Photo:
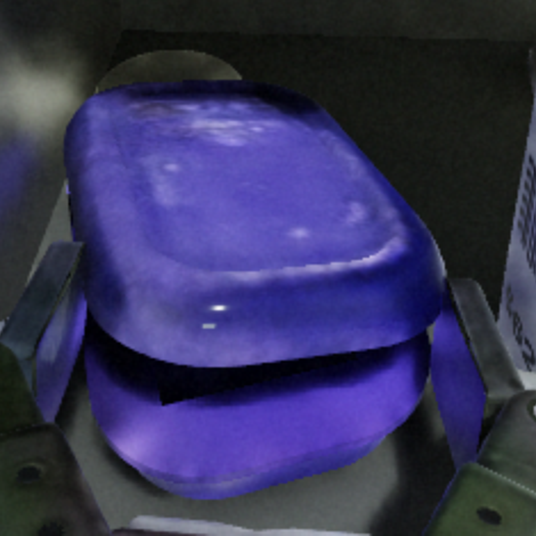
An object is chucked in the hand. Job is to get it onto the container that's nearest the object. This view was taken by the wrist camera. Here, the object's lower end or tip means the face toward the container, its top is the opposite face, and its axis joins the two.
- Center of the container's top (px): (229, 248)
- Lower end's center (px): (231, 201)
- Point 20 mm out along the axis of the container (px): (228, 183)
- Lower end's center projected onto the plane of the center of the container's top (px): (232, 250)

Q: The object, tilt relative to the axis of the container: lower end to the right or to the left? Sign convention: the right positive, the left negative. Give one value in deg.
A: -5

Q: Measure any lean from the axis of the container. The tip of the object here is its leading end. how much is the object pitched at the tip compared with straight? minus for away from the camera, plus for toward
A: +13°

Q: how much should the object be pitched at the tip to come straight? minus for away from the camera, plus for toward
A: -13°

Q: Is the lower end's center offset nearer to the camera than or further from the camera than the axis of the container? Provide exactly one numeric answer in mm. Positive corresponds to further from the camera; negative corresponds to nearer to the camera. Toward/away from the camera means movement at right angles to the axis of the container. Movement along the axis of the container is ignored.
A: -0.5
